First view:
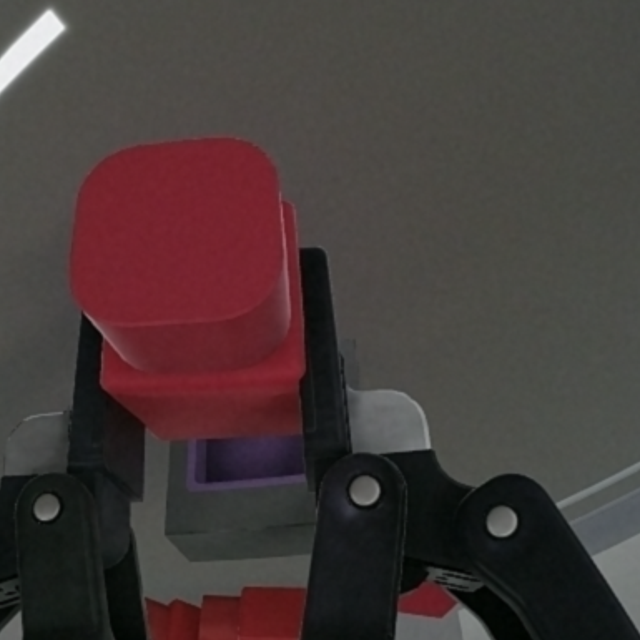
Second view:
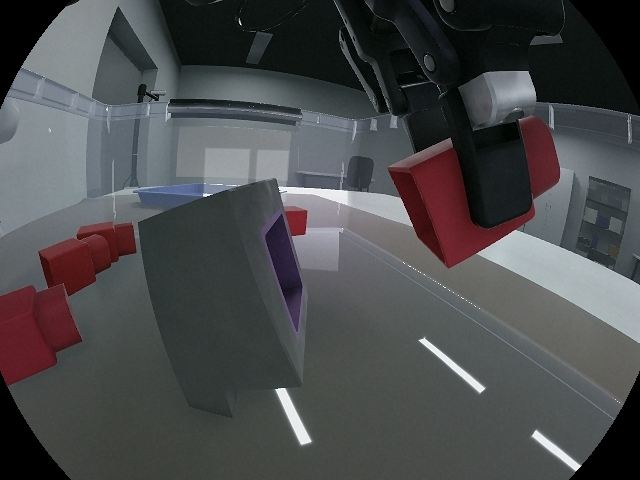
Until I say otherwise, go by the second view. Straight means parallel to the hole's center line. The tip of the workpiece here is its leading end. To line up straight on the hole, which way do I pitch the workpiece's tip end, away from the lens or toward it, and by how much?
Toward the lens, 9.7°
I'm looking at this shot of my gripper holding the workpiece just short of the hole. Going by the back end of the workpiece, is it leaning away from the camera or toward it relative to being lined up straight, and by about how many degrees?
Toward the camera, 9.7°
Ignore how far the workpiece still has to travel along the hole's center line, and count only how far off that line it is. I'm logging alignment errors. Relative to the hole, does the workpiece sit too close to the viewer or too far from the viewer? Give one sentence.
It sits too close to the viewer.
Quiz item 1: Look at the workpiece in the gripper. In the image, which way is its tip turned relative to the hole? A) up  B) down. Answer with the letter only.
B
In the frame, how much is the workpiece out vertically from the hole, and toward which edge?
8.8 mm, toward the top edge
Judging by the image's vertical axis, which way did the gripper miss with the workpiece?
Up
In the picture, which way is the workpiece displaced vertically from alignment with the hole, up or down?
Up
